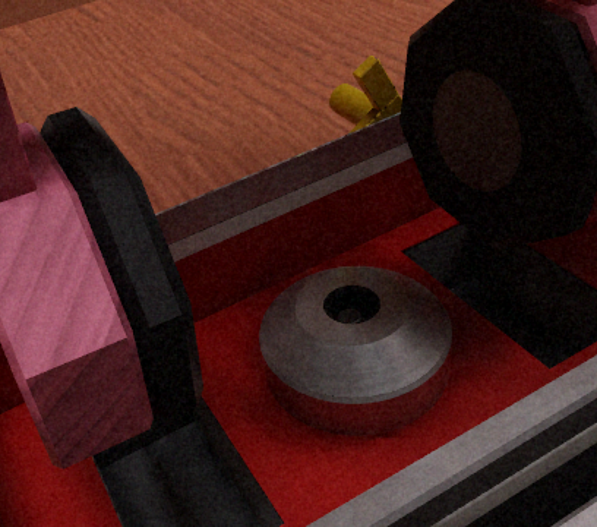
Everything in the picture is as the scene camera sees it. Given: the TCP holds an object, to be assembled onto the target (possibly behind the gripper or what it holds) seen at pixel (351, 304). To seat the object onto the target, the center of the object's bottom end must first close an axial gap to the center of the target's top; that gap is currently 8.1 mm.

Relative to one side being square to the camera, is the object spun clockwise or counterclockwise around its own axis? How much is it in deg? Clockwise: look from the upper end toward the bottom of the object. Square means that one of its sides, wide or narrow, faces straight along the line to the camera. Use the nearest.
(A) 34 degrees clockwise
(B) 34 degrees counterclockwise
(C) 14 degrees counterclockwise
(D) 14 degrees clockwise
B
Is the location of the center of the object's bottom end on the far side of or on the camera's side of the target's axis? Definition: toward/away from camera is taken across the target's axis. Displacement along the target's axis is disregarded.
camera's side
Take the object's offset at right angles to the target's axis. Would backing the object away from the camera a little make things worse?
No
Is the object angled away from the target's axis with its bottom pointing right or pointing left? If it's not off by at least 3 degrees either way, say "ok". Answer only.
left
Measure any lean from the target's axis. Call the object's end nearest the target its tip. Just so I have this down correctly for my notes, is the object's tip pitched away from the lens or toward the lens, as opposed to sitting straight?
Away
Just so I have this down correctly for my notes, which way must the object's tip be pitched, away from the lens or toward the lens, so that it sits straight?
Toward
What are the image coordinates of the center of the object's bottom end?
(319, 287)
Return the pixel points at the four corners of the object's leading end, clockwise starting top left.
(17, 365), (502, 167), (579, 219), (53, 460)
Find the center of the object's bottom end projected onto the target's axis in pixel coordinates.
(349, 272)
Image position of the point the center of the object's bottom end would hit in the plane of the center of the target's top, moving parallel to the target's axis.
(322, 318)
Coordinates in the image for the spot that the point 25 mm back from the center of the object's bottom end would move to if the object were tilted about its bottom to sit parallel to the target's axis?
(307, 172)
